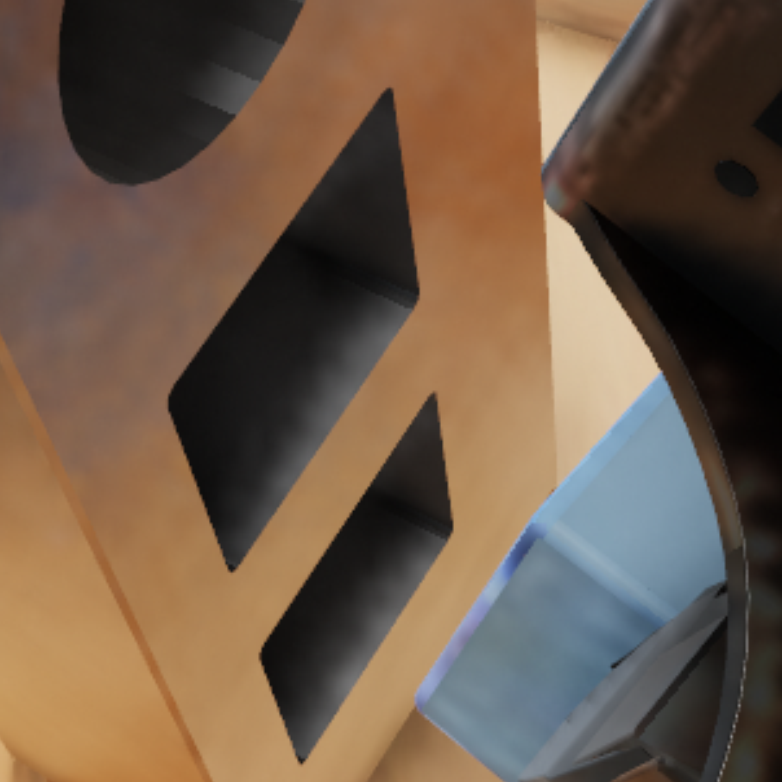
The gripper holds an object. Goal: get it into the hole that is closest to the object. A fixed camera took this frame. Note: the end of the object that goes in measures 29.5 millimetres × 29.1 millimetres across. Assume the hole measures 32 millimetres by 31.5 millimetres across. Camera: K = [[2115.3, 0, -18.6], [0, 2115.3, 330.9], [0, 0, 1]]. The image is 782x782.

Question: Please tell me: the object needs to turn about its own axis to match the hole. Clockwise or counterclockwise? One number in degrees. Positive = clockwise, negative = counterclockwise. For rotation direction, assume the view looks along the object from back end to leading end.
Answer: -17

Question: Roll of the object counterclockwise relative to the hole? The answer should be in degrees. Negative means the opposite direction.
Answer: -17

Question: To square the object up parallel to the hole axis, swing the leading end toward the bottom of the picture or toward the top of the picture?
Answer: Down

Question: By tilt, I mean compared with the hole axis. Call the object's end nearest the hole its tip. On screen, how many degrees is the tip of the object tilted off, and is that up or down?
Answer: 12°, up

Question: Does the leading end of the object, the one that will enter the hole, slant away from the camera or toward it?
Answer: toward
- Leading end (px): (567, 498)
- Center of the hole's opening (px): (306, 342)
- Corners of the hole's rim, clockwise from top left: (391, 80), (422, 297), (230, 578), (164, 398)
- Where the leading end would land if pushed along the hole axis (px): (296, 366)
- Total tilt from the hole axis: 15 degrees
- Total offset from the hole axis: 2 mm
